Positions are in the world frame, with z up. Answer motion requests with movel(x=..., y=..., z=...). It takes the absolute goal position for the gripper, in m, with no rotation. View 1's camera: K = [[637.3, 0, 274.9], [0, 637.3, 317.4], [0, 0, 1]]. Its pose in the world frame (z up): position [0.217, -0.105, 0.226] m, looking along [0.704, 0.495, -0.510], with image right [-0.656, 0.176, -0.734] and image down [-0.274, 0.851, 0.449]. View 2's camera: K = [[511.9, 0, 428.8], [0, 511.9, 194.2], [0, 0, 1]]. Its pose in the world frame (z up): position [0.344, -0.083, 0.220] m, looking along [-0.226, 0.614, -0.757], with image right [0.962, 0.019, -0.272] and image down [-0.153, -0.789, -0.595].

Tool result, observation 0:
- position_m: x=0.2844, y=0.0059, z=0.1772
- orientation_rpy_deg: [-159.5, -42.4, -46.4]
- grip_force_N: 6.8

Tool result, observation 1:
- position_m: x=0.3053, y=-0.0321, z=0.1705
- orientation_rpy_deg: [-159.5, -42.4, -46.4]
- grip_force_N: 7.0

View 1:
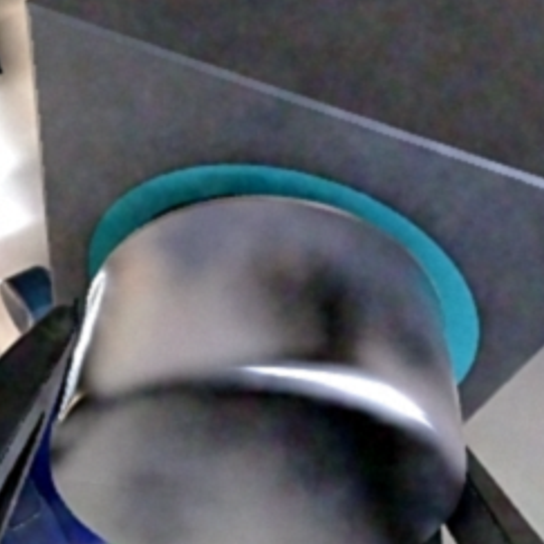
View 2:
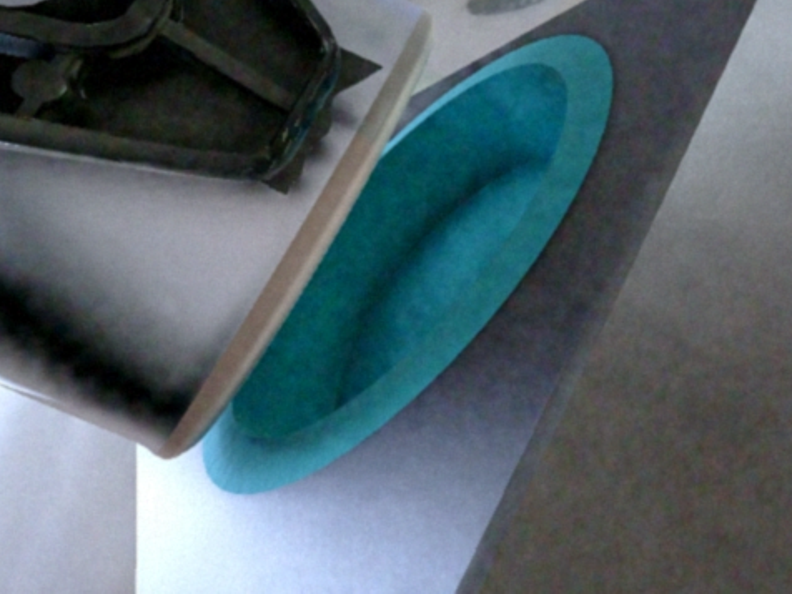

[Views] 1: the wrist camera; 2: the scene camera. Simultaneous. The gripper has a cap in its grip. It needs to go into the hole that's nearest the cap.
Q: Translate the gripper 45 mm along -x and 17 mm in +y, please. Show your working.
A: Now at x=0.3053, y=-0.0321, z=0.1705
Move by x=-0.0450, y=0.0170, z=0.0000
x: 0.3053 - 0.0450 = 0.2603
y: -0.0321 + 0.0170 = -0.0151
z: 0.1705 + 0.0000 = 0.1705
Answer: movel(x=0.2603, y=-0.0151, z=0.1705)
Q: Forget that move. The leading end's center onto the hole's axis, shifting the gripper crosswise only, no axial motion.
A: movel(x=0.3085, y=-0.0248, z=0.1698)
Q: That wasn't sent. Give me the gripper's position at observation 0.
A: x=0.2844, y=0.0059, z=0.1772
